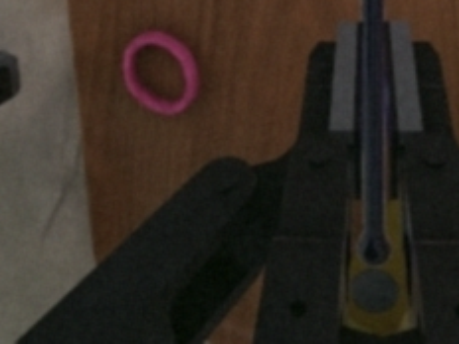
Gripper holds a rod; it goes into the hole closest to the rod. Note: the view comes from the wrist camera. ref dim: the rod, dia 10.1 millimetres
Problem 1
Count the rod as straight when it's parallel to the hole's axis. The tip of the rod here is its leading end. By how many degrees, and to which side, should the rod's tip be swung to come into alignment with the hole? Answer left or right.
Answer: 2 degrees, left

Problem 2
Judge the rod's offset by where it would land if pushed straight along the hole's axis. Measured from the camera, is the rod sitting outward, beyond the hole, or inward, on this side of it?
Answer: Inward

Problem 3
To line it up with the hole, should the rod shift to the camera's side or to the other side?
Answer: the other side
